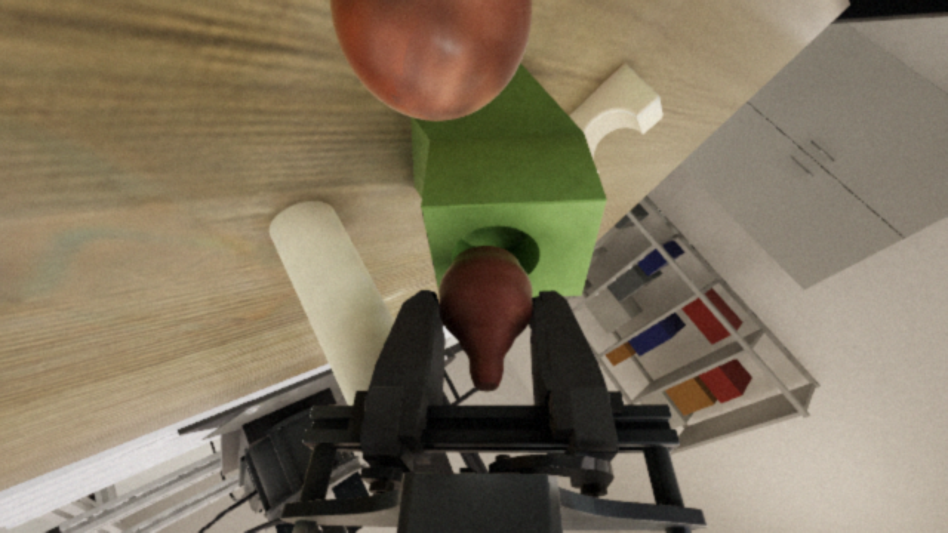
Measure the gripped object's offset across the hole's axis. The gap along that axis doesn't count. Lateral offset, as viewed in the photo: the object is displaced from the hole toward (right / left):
Left
